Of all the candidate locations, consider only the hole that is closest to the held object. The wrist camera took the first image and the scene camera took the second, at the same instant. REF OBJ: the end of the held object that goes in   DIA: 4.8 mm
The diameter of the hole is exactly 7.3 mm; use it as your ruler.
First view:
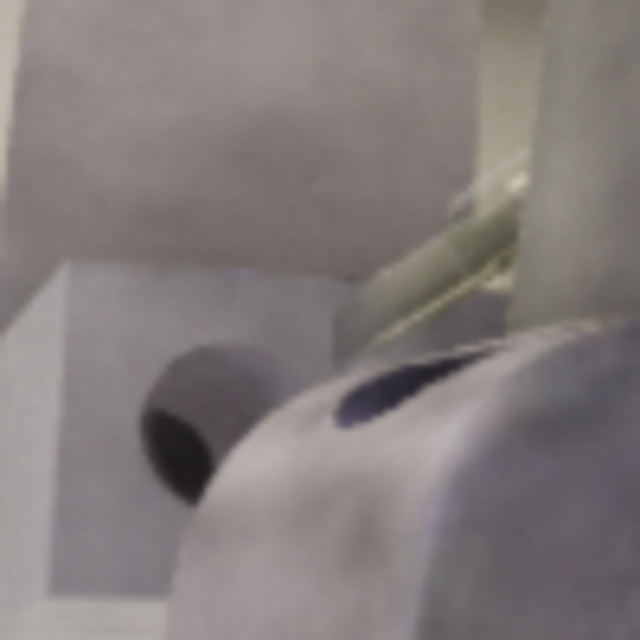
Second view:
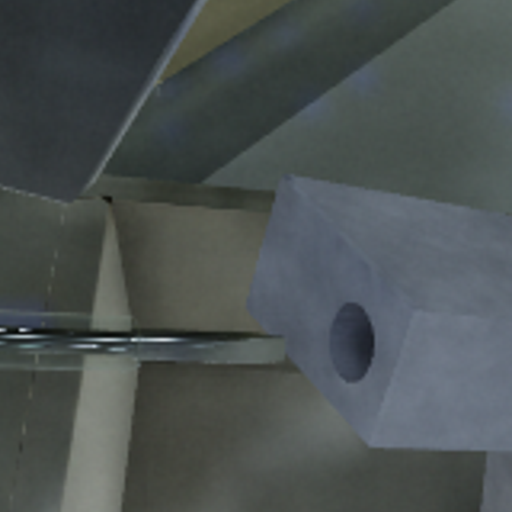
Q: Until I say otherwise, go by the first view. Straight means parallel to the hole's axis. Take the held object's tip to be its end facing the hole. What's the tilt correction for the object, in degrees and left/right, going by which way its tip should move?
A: 16° right
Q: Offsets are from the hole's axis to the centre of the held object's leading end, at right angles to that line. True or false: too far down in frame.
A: False
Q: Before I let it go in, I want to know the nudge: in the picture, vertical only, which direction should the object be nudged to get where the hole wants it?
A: Down
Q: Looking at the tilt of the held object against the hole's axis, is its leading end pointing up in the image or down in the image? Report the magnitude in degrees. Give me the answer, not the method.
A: Down, 12°
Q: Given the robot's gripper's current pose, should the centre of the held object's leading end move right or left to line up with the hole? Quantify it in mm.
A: Left, 3.6 mm
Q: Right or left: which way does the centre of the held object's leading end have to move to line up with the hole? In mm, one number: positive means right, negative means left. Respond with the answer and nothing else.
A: -3.6
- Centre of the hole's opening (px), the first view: (228, 426)
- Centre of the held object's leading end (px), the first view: (337, 343)
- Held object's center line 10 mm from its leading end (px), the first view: (455, 266)
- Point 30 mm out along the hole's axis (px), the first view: (375, 331)
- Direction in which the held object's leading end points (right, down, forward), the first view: [-0.63, 0.38, 0.68]
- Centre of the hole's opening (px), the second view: (351, 342)
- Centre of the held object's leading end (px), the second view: (284, 349)
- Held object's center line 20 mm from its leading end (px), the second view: (52, 341)
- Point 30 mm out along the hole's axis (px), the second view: (27, 313)
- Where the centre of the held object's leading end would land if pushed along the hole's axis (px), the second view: (323, 352)
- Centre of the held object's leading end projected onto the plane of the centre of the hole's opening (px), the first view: (317, 356)
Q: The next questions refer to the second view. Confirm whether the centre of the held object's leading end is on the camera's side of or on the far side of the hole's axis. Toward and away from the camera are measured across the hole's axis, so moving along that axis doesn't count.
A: Far side
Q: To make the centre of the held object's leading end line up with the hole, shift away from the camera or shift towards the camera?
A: Towards
